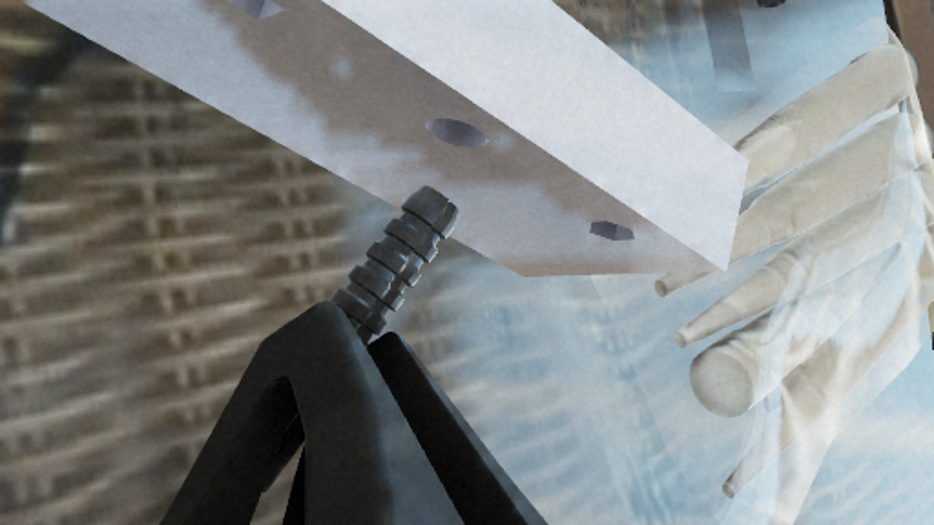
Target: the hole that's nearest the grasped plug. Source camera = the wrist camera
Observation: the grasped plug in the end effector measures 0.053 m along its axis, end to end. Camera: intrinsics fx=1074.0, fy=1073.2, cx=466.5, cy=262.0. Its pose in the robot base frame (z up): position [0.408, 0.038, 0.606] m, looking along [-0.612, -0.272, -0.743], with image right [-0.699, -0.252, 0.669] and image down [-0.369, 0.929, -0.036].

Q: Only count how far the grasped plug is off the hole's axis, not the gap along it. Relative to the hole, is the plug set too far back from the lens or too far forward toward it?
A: Too far back from the lens, 2.9 mm.
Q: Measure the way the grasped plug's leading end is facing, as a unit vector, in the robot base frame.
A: [-0.19, -0.93, 0.31]
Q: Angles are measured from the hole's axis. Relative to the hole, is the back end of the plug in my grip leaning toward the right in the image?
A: No
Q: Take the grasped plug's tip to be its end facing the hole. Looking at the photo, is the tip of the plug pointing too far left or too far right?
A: It's pointing too far right.
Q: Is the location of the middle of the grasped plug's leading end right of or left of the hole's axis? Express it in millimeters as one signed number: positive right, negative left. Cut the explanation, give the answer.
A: 0.6
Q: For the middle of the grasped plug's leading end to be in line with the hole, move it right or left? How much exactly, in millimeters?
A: left, 0.6 mm
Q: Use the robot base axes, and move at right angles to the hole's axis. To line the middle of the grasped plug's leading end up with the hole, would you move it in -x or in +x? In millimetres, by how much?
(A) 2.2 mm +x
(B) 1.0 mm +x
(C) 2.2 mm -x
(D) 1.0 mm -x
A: A
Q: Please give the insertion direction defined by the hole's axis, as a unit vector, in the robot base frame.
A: [0.00, -1.00, 0.00]
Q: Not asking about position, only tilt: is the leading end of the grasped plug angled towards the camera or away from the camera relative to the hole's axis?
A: towards
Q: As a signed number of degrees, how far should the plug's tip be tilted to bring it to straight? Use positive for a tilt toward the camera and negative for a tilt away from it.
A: -8°
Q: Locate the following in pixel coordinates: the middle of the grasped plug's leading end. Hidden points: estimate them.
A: [442, 197]
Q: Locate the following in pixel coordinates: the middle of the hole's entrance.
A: [456, 133]
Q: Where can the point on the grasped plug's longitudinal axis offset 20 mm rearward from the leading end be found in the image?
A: [367, 298]
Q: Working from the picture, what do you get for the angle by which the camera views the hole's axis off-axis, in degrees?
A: 68 degrees
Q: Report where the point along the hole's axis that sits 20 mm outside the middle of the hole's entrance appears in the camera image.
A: [423, 249]
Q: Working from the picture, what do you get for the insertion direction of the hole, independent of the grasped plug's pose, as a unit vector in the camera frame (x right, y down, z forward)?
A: [0.25, -0.93, 0.27]
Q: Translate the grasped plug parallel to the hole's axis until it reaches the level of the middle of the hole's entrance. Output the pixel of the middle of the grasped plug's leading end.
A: [458, 140]
